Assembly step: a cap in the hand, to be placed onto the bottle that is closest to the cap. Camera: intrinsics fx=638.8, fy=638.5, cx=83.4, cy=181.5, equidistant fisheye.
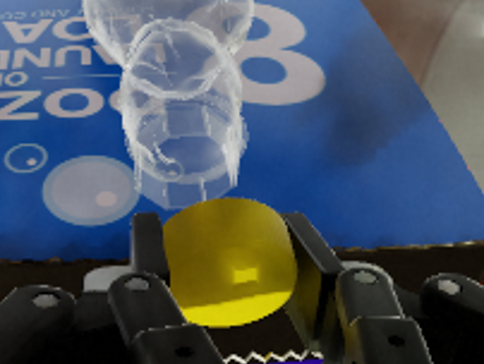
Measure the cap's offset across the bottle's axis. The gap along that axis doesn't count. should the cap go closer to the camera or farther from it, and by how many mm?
closer to the camera, 8.1 mm
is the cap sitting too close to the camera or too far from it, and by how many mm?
too far from the camera, 8.1 mm
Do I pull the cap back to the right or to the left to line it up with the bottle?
left
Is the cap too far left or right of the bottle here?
right
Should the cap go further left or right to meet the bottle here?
left
